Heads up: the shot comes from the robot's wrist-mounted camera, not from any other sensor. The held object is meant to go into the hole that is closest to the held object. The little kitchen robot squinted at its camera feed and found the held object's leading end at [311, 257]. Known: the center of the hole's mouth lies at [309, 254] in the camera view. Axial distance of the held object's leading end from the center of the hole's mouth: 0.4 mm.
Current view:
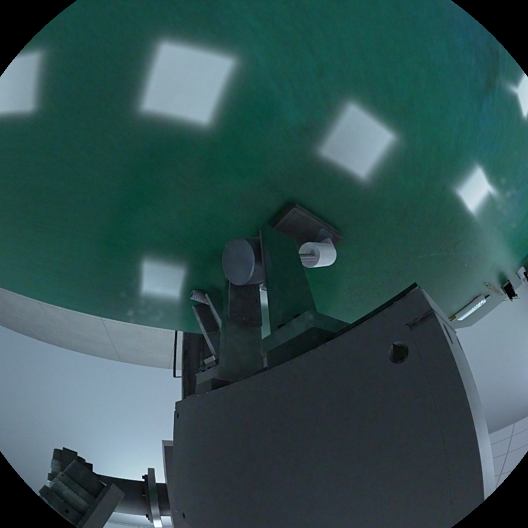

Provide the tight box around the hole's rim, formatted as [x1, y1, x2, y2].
[302, 247, 315, 262]
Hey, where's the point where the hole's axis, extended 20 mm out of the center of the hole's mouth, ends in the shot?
[297, 255]
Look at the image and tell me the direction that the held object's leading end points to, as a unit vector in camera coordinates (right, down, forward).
[0.66, -0.04, 0.75]
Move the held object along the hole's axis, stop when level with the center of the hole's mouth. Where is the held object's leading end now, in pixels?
[312, 257]
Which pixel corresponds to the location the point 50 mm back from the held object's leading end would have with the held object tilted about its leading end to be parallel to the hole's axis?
[278, 259]
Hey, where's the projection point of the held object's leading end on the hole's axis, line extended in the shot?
[308, 254]
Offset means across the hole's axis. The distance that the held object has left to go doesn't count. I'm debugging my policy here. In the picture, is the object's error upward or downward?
Downward
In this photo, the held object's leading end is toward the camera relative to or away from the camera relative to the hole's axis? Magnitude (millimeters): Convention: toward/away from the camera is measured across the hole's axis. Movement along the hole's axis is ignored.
Toward, 3 mm
